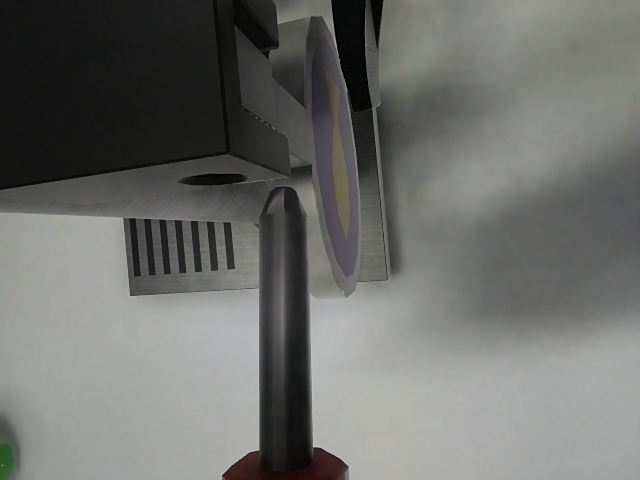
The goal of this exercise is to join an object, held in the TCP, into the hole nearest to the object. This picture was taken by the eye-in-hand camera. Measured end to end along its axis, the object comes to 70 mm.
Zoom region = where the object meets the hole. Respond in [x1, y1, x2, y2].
[170, 90, 460, 380]
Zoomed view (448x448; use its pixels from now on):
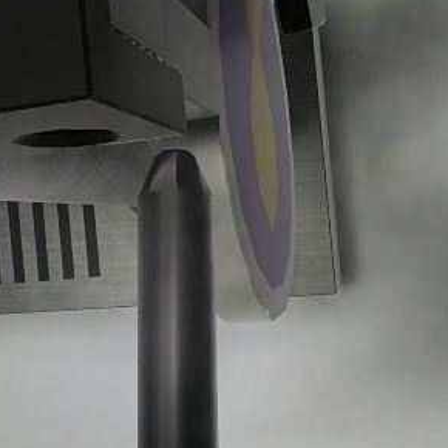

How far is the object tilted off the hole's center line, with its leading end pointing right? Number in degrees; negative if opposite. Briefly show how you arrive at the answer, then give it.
Leading end at [175, 153]
20 mm back along its center line: [177, 389]
If it were straight, that would be at [195, 382]
The difference has a component of 21.1 px left
At about 11.9 px/mm, that's 21.1 / 11.9 = 1.8 mm
Its rear end leans asin(1.8 / 20) = 5° that way, so its leading end points right
Answer: 5

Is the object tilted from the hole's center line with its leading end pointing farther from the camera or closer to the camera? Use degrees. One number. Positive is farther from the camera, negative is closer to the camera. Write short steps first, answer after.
If it were straight, the object would be seen about 82° from end-on
It's seen about 73° from end-on
Its rear end leans 82 - 73 = 9° closer to the camera, so its leading end points farther from the camera
Answer: 9

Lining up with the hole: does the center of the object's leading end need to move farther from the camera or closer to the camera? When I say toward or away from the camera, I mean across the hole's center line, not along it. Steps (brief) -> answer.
Leading end at [175, 153], hole at [69, 134]
Gap along the axis ≈ 2.6 mm
Pushed straight in, it lands at [172, 123]
Its miss has a component of 4.7 px closer to the camera
Scale that way ≈ 2.0 px/mm
Offset = 4.7 / 2.0 = 2.4 mm
Answer: Farther
